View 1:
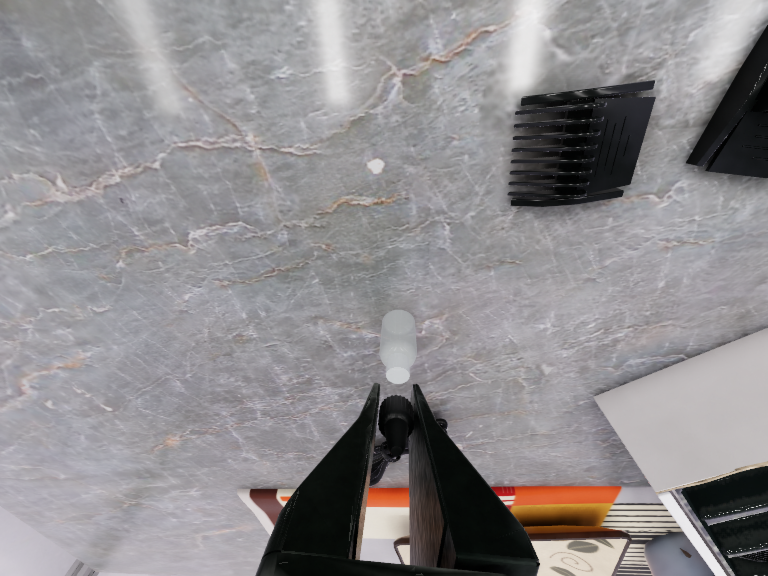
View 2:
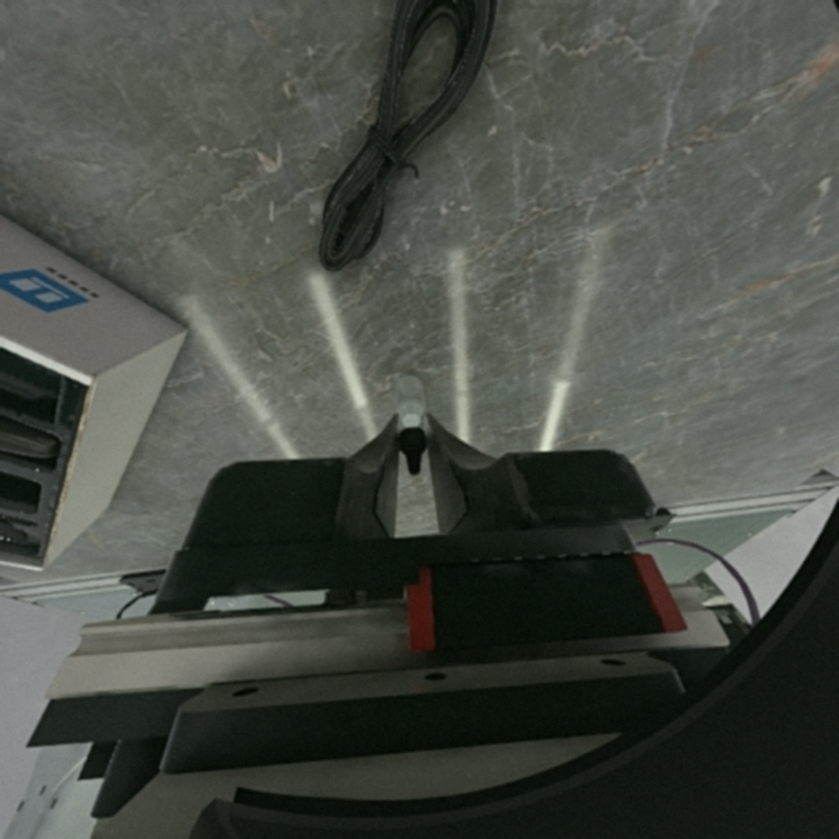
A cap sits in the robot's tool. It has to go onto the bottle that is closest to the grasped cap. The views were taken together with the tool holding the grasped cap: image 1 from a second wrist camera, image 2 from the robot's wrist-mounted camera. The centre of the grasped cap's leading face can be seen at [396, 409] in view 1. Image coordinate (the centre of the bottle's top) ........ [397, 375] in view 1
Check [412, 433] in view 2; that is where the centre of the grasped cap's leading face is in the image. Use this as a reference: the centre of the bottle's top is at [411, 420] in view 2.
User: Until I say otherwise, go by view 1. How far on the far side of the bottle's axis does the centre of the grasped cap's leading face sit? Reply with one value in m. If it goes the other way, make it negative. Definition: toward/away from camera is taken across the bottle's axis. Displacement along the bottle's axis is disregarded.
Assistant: +0.004
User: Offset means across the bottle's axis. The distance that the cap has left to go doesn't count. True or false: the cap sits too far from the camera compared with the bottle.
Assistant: True
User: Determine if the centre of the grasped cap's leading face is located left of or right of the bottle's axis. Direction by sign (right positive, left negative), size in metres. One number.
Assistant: -0.001
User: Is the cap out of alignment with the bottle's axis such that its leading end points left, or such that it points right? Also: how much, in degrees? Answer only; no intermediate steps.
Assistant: Left, 0.8°
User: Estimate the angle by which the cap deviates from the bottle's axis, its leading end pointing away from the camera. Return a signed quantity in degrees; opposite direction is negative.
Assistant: +18.7
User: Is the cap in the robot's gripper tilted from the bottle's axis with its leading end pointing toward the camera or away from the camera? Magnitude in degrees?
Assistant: Away, 18.7°
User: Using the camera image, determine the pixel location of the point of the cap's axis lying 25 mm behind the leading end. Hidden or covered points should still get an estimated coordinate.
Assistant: [396, 450]
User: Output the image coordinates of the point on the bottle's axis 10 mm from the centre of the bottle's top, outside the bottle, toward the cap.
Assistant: [397, 392]
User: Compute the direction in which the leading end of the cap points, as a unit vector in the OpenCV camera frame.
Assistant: [0.03, -0.22, 0.98]
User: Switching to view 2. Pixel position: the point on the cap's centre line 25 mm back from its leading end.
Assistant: [414, 473]
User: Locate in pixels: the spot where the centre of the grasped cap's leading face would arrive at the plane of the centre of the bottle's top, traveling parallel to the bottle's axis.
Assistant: [411, 415]
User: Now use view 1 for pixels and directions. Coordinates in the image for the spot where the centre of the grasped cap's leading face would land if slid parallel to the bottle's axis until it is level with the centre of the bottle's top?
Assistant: [396, 381]
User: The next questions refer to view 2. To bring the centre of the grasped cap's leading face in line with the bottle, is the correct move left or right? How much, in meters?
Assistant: 0.000 m
